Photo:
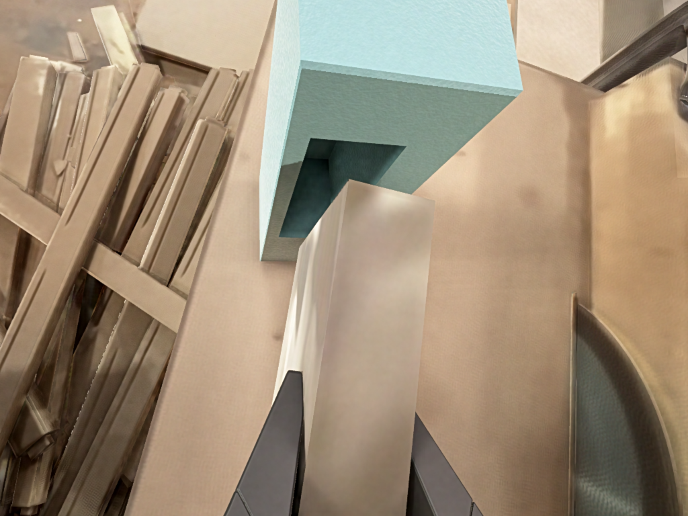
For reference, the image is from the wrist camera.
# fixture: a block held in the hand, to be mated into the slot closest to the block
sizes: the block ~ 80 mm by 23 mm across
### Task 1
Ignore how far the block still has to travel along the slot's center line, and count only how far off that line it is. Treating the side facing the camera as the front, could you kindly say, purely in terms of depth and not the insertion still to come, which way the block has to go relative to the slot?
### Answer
Toward the front
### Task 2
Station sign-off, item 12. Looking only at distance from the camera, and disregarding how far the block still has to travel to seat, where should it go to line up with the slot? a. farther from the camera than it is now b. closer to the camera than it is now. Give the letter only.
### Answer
b
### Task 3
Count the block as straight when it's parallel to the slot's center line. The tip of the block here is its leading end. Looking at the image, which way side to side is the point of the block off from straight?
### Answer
Right
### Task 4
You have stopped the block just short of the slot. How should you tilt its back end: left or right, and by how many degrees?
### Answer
Right, 11°
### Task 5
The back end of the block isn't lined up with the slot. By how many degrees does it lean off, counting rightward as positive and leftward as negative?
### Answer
-11°
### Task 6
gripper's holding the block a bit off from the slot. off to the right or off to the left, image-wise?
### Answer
to the right
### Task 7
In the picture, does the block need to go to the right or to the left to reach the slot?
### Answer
It needs to go to the left.
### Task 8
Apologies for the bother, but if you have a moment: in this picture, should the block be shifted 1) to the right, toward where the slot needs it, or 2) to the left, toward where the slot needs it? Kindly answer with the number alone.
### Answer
2
